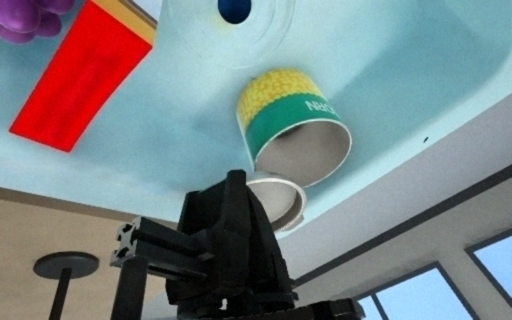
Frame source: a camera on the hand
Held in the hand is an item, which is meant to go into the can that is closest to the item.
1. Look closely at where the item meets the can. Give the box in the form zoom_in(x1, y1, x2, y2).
zoom_in(100, 10, 410, 320)
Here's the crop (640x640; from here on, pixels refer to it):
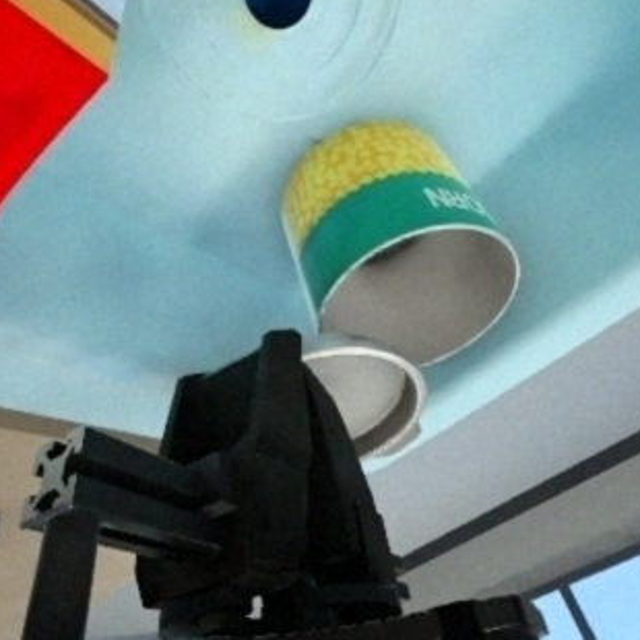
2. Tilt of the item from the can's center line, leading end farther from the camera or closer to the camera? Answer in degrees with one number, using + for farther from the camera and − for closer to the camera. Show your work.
Leading end at (313, 397)
10 mm back along its center line: (321, 427)
If it were straight, that would be at (321, 428)
The difference has a component of 0.9 px closer to the camera
At about 1.82 px/mm, that's 0.9 / 1.82 = 0.5 mm
Its rear end leans asin(0.5 / 10) = 3° that way, so its leading end points farther from the camera
So: 3
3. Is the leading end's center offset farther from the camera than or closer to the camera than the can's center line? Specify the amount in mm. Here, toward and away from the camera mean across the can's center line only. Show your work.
Leading end at (313, 397), can at (419, 310)
Gap along the axis ≈ 10.2 mm
Pushed straight in, it lands at (305, 369)
Its miss has a component of 15.9 px farther from the camera
Scale that way ≈ 2.02 px/mm
Offset = 15.9 / 2.02 = 7.9 mm
So: 7.9 mm farther
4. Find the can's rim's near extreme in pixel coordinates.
(405, 238)
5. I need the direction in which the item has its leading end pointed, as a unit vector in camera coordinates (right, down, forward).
[-0.22, -0.69, 0.69]
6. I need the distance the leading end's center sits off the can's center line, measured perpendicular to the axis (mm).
37.9
